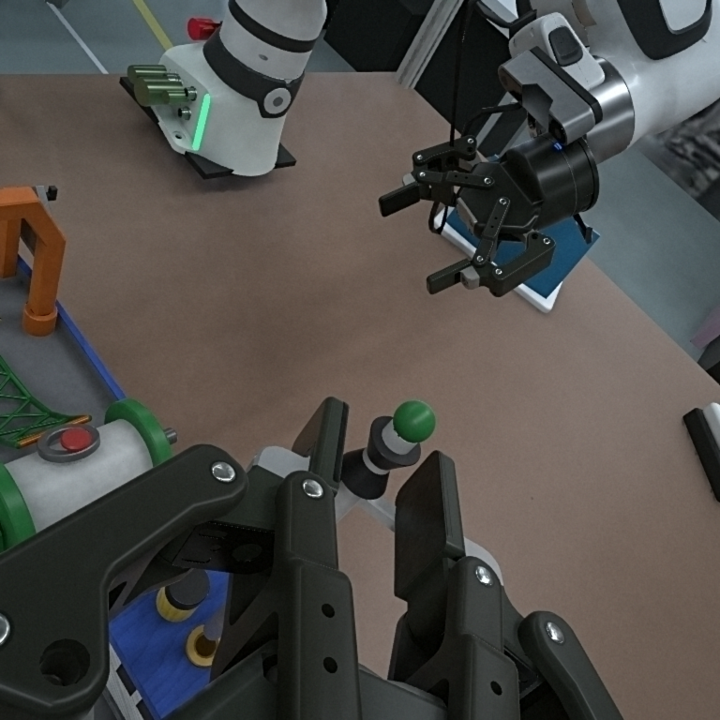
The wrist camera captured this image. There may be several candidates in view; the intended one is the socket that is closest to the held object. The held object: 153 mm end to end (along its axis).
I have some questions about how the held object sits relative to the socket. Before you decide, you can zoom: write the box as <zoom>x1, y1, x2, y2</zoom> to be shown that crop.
<zoom>160, 580, 260, 680</zoom>
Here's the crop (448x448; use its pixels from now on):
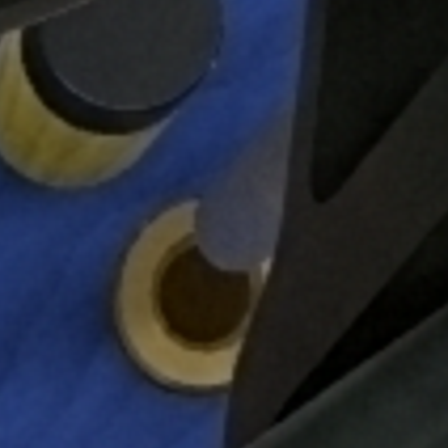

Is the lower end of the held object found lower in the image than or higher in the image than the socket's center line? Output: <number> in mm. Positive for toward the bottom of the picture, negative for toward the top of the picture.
-1.4

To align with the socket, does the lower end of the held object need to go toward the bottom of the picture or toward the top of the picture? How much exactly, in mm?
Down, 1.4 mm

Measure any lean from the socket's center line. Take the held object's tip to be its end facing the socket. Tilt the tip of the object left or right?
Right

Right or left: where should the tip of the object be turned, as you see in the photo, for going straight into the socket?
right

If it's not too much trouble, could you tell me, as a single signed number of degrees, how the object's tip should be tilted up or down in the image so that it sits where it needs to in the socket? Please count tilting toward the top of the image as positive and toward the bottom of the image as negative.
+4°

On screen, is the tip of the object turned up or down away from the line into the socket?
down

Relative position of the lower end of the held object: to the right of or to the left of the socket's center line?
Left

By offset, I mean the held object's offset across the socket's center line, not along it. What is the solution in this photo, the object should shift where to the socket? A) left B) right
B

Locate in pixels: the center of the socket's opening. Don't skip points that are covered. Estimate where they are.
(208, 290)

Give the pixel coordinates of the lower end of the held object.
(229, 232)

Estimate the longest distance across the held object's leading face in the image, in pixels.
86 px

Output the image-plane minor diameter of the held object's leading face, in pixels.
80 px

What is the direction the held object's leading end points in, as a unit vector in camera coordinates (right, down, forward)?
[-0.50, 0.63, 0.60]

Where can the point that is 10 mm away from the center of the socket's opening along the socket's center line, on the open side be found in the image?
(239, 259)

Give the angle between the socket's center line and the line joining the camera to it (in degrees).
21°

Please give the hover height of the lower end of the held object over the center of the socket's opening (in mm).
12.4 mm

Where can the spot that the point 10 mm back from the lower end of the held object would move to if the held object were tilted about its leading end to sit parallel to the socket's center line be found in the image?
(262, 198)

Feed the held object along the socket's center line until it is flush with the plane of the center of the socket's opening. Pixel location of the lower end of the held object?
(191, 272)

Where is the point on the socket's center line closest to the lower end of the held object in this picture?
(247, 251)

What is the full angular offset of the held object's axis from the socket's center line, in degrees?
5°
